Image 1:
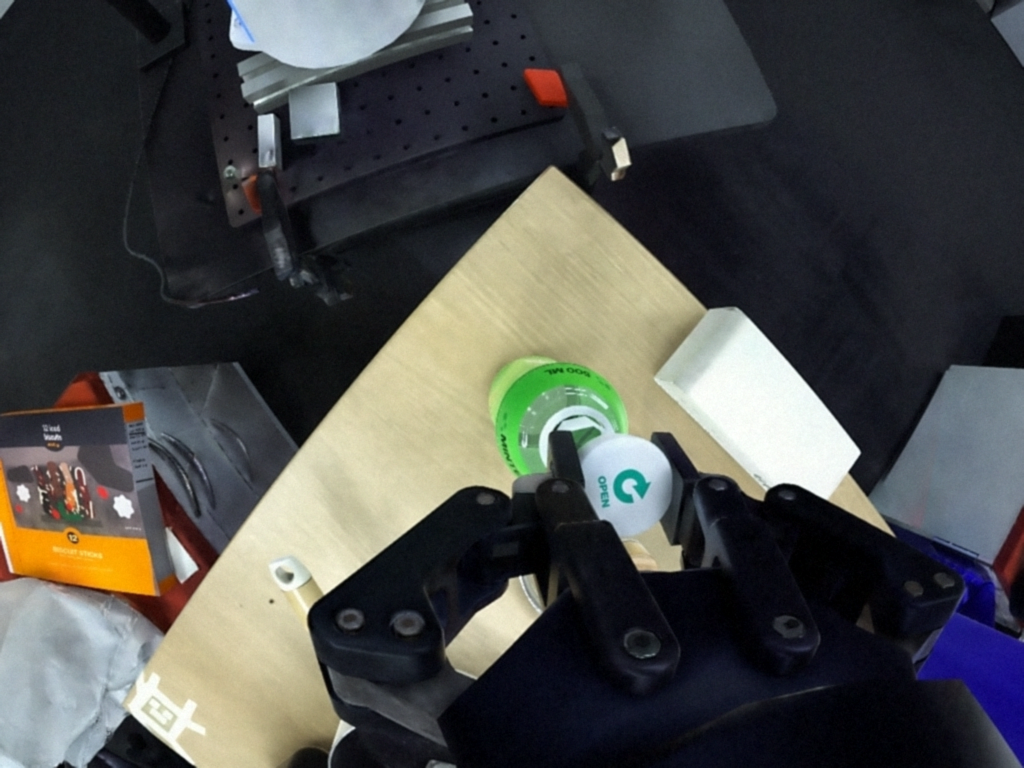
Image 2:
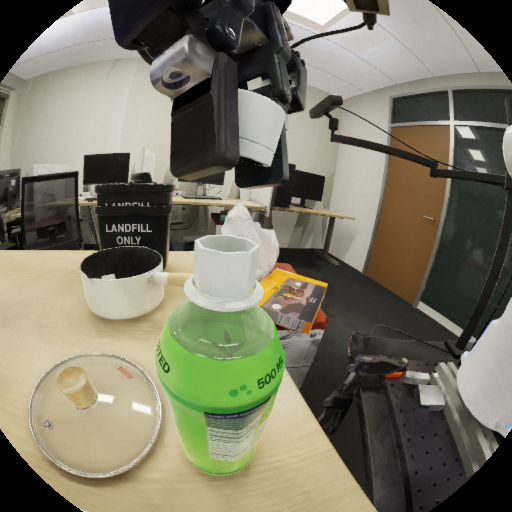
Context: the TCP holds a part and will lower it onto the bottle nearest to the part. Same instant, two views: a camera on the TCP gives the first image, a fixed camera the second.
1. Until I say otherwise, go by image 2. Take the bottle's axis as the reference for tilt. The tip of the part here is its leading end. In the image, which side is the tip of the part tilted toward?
Left
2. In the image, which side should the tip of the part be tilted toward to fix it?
Right
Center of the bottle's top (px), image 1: [587, 454]
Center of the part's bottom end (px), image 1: [612, 479]
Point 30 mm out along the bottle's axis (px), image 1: [606, 472]
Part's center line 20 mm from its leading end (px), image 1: [625, 486]
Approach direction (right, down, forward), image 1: [-0.06, -0.07, 1.00]
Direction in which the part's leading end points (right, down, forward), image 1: [0.00, 0.08, 1.00]
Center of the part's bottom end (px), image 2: [229, 156]
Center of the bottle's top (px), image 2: [226, 242]
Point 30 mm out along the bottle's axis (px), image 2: [235, 161]
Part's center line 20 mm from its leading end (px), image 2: [245, 105]
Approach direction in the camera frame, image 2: [-0.12, 0.94, 0.32]
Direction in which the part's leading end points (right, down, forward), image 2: [-0.28, 0.90, 0.33]
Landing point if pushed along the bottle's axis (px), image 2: [220, 242]
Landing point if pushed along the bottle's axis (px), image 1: [591, 458]
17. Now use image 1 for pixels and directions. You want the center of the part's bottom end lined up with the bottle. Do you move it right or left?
Left
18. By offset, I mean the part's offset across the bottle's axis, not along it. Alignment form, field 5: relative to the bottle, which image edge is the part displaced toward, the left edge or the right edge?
Right edge
